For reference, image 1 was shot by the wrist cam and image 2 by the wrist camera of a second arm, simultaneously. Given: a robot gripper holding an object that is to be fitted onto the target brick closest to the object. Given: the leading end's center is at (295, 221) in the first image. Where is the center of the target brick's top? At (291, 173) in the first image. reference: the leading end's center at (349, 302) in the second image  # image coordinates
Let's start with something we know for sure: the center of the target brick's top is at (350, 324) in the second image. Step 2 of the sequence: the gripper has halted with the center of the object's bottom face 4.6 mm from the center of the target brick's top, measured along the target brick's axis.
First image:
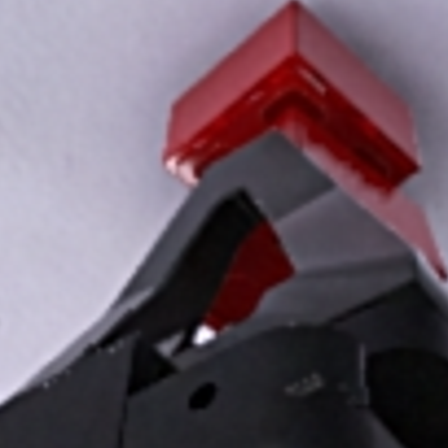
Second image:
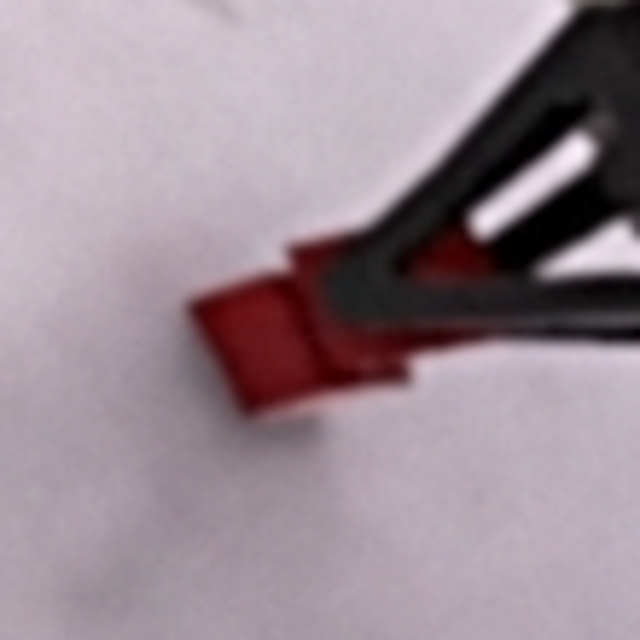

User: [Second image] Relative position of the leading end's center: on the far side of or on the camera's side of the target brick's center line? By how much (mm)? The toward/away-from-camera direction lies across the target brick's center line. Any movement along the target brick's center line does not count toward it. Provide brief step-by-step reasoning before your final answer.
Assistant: The second image: leading end at (349, 302), target brick at (350, 324)
The first image: leading end at (295, 221), target brick at (291, 173)
Let g be the gap along the axis, d the offset away from the second image's camera, and s the offset downward in the second image
s ≈ -4.8 mm
In the second image it looks 2.1 mm out along the axis: 0.9 g + 0.43 d = 2.1
In the first image it looks 8.1 mm out along the axis: 0.56 g - 0.52 d - 0.64 s = 8.1
Solving: g = 4.6 mm, d = -4.7 mm
Answer: Camera's side, 4.7 mm

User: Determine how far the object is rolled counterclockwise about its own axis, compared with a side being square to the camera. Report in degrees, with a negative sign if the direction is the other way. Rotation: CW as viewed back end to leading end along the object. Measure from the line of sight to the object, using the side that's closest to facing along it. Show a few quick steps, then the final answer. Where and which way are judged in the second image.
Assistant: Across its leading end, its midline runs from (322, 239) to (377, 365)
Square to the camera, that would run from (320, 240) to (379, 365)
So it's rolled about 2° clockwise
Answer: -2

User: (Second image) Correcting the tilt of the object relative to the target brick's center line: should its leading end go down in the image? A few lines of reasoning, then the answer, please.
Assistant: Leading end at (349, 302)
20 mm back along its center line: (454, 278)
If it were straight, that would be at (450, 269)
The difference has a component of 10.4 px down in the image
At about 4.84 px/mm, that's 10.4 / 4.84 = 2.1 mm
Its back end leans asin(2.1 / 20) = 6° that way, so its leading end points up in the image
Answer: Yes

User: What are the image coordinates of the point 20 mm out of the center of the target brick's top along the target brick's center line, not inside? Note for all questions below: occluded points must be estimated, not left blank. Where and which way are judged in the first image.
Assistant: (292, 247)

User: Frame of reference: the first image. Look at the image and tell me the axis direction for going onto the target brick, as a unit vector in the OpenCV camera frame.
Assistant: [0.00, -0.63, 0.78]

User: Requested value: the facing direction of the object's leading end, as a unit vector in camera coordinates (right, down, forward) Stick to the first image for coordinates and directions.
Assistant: [-0.10, -0.58, 0.81]

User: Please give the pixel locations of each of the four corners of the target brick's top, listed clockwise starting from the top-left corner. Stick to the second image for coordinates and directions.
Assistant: (282, 272), (356, 266), (419, 377), (344, 384)

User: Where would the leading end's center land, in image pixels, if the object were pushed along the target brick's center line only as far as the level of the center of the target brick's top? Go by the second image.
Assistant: (327, 309)

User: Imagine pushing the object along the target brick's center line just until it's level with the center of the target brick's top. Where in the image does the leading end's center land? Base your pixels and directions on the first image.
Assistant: (295, 205)

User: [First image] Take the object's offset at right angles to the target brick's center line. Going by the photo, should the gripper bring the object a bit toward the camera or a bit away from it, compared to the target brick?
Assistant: A bit toward the camera, 6.7 mm.
